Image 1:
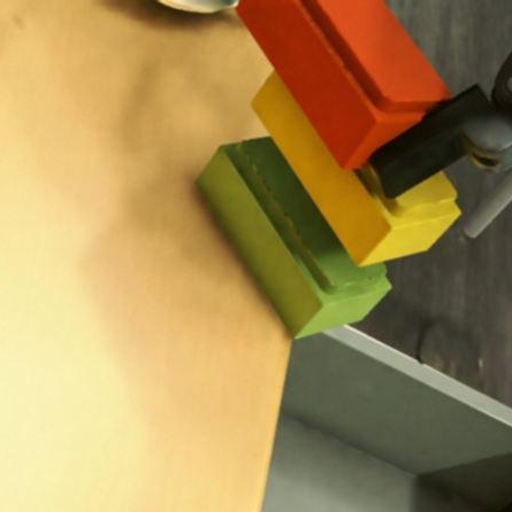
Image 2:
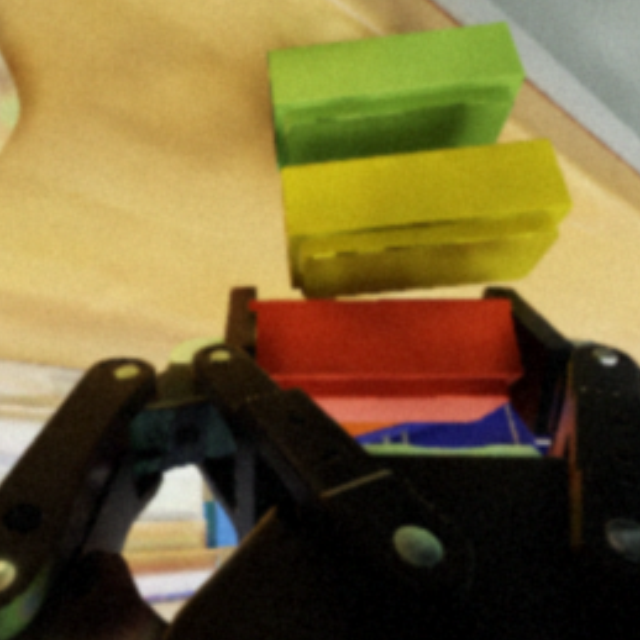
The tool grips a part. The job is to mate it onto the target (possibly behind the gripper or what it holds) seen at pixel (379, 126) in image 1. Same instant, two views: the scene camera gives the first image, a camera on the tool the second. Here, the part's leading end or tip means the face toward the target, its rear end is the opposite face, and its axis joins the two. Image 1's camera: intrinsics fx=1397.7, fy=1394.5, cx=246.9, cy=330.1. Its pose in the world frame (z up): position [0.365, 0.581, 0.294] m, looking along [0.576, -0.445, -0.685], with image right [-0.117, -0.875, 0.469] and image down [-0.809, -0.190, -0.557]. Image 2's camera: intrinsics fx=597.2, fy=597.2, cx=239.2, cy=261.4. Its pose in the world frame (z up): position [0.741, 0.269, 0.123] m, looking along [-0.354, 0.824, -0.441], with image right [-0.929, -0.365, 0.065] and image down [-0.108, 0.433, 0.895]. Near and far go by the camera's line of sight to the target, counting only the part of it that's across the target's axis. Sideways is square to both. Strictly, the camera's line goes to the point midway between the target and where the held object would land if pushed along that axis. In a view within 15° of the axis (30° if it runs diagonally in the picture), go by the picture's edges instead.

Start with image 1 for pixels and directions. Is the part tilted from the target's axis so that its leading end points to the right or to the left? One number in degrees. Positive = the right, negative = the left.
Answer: 3

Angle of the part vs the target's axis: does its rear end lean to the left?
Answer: yes

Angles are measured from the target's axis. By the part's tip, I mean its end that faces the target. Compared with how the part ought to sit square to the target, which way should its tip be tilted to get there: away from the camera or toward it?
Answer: Away from the camera

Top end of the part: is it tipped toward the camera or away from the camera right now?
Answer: away

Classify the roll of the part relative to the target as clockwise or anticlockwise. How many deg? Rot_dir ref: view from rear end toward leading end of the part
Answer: clockwise, 5°

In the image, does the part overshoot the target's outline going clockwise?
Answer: Yes.

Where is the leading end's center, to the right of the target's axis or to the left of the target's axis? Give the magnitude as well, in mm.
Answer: left, 19.2 mm

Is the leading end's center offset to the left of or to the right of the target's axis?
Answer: left
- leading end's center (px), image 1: (326, 86)
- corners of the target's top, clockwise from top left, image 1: (296, 55), (357, 49), (462, 197), (402, 210)
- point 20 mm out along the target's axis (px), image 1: (416, 80)
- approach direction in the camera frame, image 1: [-0.47, 0.56, 0.69]
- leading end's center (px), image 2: (367, 321)
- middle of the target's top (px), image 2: (421, 270)
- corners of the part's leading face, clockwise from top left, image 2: (249, 299), (510, 297), (467, 340), (248, 341)
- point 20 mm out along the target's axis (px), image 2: (438, 348)
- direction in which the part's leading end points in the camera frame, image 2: [0.00, -0.89, 0.45]
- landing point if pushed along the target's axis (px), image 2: (364, 301)
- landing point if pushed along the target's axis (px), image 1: (316, 100)
